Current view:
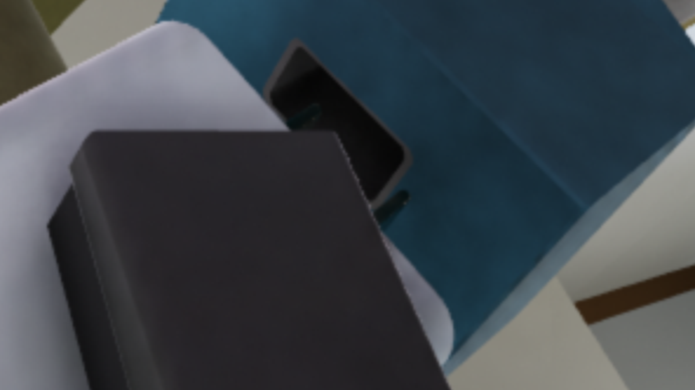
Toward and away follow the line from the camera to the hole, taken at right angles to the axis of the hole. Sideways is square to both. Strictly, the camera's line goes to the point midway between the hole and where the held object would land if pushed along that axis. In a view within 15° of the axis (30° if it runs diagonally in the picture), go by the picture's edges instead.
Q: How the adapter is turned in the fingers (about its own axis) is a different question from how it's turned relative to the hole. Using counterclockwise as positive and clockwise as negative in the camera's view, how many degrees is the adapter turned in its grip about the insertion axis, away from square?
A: +3°
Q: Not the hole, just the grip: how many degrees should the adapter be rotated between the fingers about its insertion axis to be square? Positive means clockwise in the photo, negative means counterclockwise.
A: 3°
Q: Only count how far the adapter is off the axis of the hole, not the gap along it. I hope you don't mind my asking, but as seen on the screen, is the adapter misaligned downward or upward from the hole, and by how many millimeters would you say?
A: Downward, 4.7 mm
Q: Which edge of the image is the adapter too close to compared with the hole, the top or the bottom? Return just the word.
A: bottom
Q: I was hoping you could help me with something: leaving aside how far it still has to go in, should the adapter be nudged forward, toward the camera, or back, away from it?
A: back
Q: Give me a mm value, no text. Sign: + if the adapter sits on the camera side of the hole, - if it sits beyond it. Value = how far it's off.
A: 1.9
